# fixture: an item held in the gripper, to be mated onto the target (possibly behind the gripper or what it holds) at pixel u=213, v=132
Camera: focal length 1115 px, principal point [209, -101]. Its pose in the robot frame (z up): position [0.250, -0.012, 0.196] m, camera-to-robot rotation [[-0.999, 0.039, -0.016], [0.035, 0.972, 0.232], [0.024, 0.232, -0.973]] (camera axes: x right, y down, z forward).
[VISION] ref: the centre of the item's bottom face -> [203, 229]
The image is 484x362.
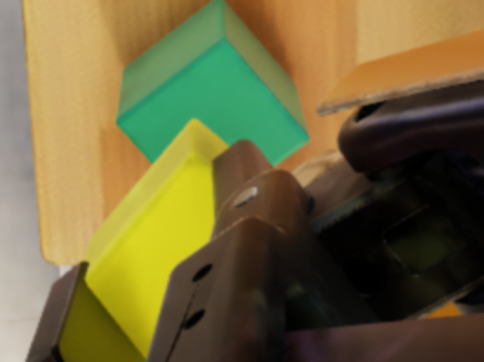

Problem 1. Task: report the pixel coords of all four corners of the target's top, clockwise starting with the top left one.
[114, 123], [224, 39], [311, 141], [202, 221]
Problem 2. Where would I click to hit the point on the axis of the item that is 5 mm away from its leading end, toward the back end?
[203, 238]
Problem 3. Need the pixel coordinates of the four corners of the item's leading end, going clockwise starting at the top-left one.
[194, 114], [318, 220], [212, 343], [88, 238]
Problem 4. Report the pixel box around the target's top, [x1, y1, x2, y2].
[114, 39, 311, 221]
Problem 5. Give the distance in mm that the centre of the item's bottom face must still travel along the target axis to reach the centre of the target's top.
32 mm
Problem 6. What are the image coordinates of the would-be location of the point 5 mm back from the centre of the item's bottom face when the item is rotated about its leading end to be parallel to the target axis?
[203, 244]
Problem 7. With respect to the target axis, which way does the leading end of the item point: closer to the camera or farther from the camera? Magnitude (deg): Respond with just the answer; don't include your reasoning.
farther, 13°
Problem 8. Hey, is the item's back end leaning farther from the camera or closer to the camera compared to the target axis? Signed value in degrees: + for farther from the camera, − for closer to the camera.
-13
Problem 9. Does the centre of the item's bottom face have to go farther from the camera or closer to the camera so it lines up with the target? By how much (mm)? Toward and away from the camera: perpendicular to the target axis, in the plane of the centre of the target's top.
closer, 4 mm
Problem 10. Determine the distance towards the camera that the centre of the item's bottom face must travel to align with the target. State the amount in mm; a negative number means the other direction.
4
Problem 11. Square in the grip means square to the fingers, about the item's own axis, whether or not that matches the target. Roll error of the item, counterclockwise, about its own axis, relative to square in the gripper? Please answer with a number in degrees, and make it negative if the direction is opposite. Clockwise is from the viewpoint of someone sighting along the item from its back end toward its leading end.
12
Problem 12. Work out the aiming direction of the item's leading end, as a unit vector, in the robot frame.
[-0.01, 0.22, -0.98]
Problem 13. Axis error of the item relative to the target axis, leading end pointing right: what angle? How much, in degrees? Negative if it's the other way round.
1
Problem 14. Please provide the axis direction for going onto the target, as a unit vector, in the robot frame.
[0.00, 0.00, -1.00]
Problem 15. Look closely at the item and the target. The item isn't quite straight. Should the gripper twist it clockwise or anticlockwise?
clockwise
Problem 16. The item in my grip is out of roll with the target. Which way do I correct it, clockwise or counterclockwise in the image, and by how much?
Clockwise, by 11°.
